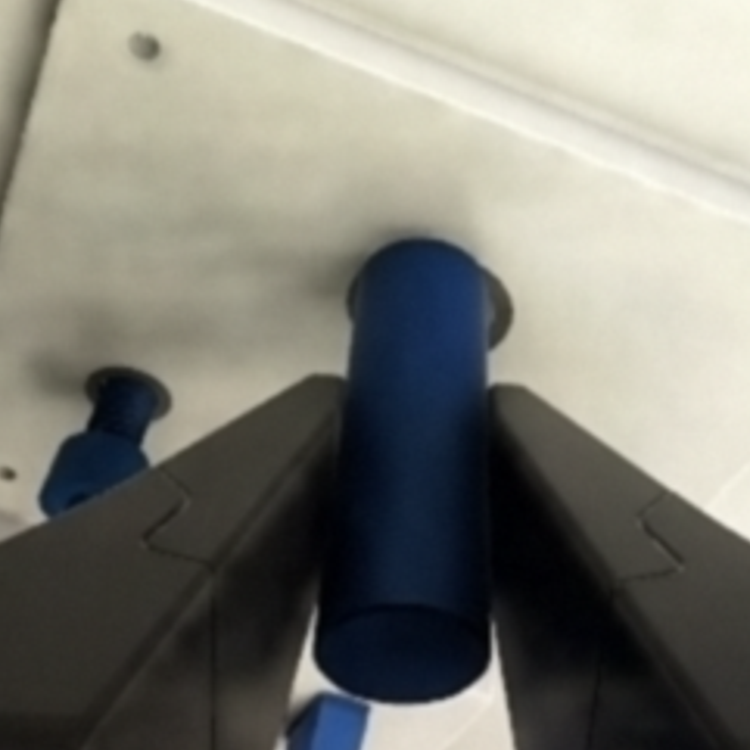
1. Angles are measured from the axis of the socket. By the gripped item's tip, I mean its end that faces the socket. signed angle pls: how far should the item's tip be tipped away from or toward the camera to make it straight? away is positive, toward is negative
-3°

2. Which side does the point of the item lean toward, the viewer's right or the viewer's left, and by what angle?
The viewer's left, 3°

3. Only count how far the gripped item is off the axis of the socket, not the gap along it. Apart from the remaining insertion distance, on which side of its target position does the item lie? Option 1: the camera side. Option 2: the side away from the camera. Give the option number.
1

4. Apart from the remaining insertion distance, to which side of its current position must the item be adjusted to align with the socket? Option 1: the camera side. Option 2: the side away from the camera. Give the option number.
2

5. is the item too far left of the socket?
yes

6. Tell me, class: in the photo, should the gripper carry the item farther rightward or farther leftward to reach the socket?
It should carry it farther rightward.

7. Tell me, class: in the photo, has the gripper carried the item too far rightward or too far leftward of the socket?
It has carried it too far leftward.
